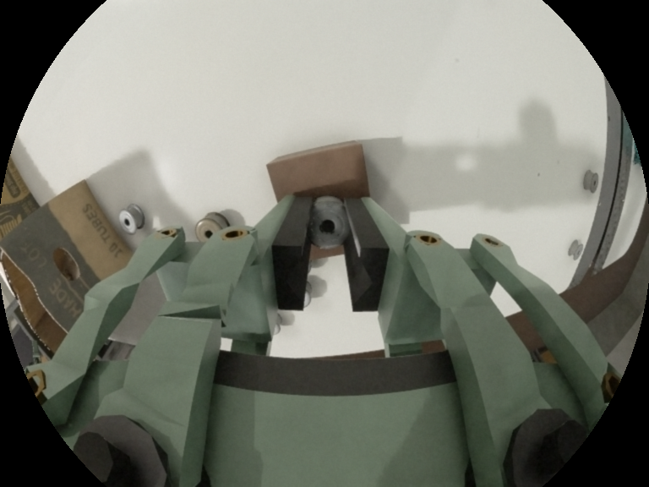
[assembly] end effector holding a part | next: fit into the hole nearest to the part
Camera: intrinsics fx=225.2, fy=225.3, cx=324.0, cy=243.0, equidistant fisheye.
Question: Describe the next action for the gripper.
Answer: Swing the part's tail end 5° away from the camera, pivoting on its leading end. Move the part 1.5 mm away from the camera. Then push it straight in.
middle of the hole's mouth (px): (327,219)
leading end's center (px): (327,217)
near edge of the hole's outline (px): (327,195)
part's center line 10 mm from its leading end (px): (327,225)
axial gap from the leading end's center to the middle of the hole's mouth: 1.4 mm
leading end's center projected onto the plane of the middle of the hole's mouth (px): (327,216)
